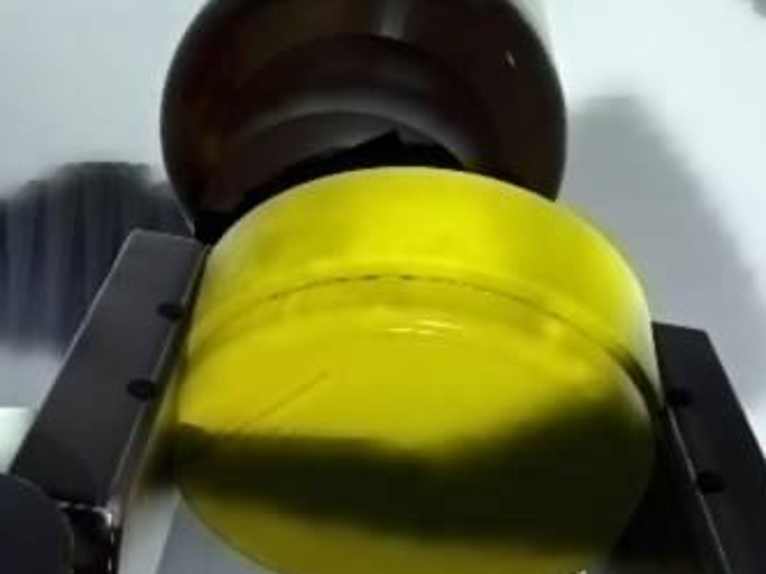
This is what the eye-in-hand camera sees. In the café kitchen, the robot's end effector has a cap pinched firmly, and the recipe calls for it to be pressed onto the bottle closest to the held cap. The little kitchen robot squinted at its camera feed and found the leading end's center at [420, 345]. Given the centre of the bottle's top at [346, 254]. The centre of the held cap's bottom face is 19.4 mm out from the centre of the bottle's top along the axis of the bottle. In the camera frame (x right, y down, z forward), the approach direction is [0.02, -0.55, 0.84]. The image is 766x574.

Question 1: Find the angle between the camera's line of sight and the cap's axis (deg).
48°
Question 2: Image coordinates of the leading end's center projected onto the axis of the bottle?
[329, 362]
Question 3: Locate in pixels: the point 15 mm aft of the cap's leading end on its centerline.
[406, 487]
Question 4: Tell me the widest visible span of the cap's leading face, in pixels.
459 px
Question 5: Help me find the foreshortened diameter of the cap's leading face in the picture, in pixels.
309 px
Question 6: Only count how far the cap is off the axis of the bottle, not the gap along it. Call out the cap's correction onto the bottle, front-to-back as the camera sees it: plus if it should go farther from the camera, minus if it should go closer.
+2.9 mm
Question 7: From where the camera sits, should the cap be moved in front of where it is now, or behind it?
behind
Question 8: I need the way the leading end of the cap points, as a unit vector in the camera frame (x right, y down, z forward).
[0.07, -0.73, 0.68]
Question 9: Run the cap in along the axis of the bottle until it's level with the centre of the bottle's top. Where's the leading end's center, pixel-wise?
[425, 238]
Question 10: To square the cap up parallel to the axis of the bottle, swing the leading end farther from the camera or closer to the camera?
farther
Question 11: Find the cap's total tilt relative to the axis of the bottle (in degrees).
14°
